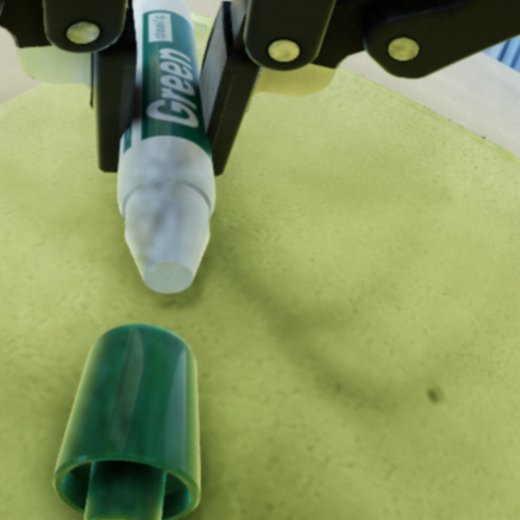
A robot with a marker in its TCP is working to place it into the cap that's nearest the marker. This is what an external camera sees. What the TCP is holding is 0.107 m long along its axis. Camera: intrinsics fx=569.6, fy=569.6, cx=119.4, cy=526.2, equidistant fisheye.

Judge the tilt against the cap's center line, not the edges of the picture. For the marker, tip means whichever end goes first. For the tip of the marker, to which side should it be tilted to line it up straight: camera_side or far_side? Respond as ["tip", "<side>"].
["tip", "camera_side"]

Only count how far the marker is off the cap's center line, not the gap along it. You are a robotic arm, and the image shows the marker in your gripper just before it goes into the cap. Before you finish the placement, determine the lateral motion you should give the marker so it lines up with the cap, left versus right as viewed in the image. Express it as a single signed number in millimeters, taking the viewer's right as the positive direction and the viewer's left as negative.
-2.5 mm

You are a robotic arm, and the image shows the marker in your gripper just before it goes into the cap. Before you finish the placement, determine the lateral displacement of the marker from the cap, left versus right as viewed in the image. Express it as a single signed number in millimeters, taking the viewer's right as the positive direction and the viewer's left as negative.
+2.5 mm

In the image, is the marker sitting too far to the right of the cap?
Yes

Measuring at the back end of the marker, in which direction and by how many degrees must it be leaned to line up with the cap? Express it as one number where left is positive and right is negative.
-5.0°

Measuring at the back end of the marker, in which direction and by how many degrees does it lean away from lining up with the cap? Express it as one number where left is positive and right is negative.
+5.0°

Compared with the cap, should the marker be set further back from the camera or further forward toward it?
Further back

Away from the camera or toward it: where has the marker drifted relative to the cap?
Toward it

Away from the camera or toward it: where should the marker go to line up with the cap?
Away from it
